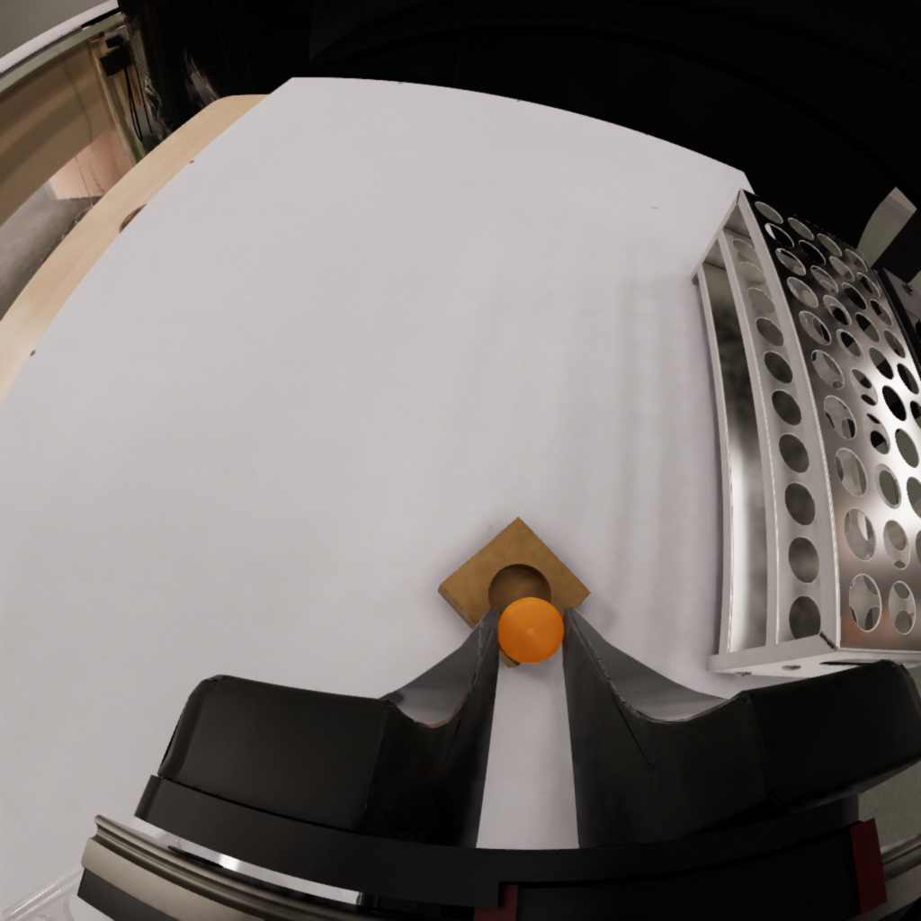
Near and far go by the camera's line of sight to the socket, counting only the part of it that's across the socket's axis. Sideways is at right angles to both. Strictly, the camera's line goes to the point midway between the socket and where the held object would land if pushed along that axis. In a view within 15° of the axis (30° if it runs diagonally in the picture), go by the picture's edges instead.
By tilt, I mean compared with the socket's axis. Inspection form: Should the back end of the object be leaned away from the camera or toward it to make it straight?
The back end should be leaned 17° away from the camera.
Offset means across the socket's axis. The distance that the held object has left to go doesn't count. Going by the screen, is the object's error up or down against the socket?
The error is down on the screen.
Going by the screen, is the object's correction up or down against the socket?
The correction is up on the screen.
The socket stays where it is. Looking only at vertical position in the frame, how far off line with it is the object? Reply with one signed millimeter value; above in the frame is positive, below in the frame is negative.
-11.9 mm
